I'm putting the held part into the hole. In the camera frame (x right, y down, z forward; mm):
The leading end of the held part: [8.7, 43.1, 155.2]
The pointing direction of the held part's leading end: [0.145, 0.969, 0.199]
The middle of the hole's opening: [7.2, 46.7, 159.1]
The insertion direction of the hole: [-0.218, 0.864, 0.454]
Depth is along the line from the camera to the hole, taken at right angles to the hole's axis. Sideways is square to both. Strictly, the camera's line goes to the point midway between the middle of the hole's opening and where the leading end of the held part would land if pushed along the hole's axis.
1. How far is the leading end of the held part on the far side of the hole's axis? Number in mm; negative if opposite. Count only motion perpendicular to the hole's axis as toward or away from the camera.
-2
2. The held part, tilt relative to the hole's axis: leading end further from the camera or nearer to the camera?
nearer
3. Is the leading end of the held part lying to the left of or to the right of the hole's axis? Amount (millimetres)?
right, 1 mm
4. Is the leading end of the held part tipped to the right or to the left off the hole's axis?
right
